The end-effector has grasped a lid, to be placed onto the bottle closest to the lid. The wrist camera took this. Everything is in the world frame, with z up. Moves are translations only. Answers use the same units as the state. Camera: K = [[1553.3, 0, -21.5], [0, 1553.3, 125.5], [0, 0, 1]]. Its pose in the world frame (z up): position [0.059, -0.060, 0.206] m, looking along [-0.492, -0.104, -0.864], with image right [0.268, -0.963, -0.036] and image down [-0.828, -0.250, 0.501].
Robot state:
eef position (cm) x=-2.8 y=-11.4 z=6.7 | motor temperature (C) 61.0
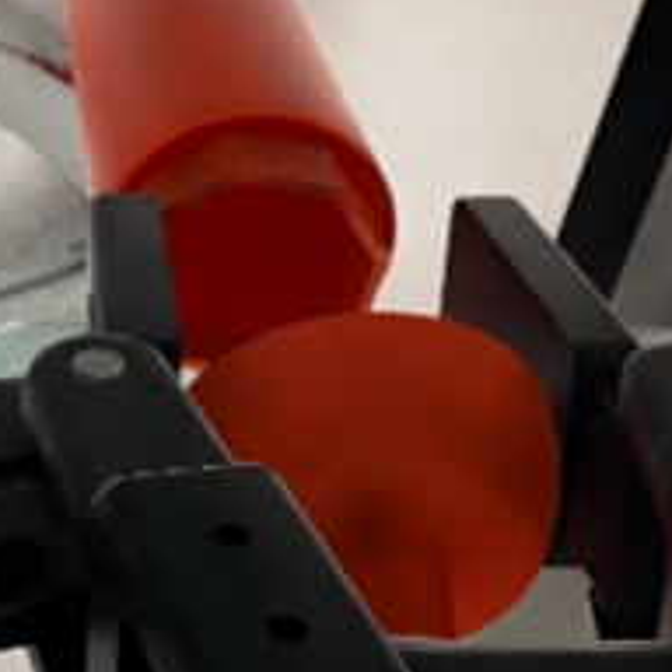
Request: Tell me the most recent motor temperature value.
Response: 61.0 C
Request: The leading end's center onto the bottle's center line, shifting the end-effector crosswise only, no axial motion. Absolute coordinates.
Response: x=-3.5 y=-11.2 z=6.7
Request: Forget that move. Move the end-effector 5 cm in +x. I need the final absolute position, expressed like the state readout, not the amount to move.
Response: x=2.2 y=-11.4 z=6.7
